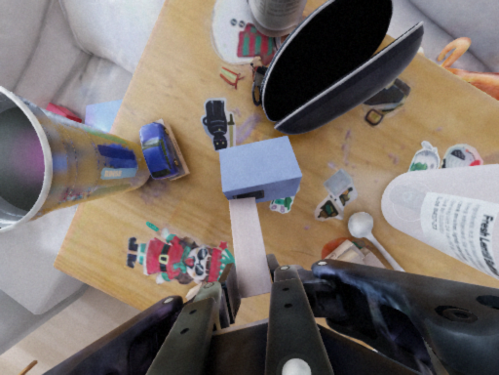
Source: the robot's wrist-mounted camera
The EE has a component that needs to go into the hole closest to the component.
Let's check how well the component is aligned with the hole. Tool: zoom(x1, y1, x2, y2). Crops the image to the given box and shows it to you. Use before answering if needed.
zoom(160, 130, 330, 300)
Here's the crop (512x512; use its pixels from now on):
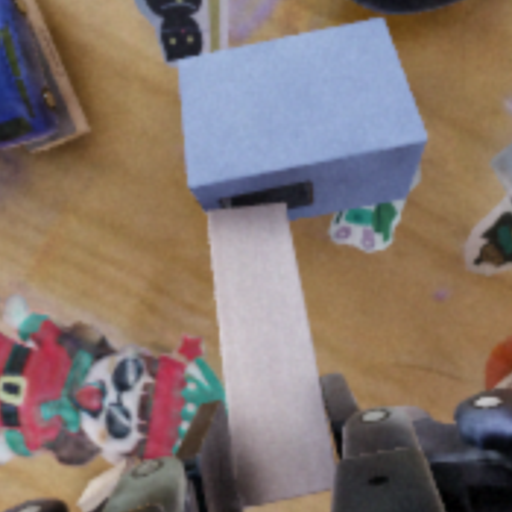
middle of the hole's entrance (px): (268, 201)
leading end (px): (245, 215)
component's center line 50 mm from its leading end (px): (270, 383)
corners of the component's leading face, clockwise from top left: (206, 210), (285, 201), (280, 219), (208, 228)
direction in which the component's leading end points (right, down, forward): [-0.16, -0.87, 0.47]
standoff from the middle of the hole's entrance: 3.2 mm
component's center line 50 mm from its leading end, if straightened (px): (269, 383)
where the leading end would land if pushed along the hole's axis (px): (244, 206)
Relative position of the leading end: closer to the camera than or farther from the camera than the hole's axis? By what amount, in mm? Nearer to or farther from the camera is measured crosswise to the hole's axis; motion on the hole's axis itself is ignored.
Can't tell exactly from this view: probably between 8.0 mm closer and 3.0 mm farther. I'd look again from closer, or from another side.
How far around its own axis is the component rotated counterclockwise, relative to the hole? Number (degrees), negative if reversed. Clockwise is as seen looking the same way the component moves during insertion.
-12
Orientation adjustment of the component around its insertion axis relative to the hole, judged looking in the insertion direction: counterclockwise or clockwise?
counterclockwise
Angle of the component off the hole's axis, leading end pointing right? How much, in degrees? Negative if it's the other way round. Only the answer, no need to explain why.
0
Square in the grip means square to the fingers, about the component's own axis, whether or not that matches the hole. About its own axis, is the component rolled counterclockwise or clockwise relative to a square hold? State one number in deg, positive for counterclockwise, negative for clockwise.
-11
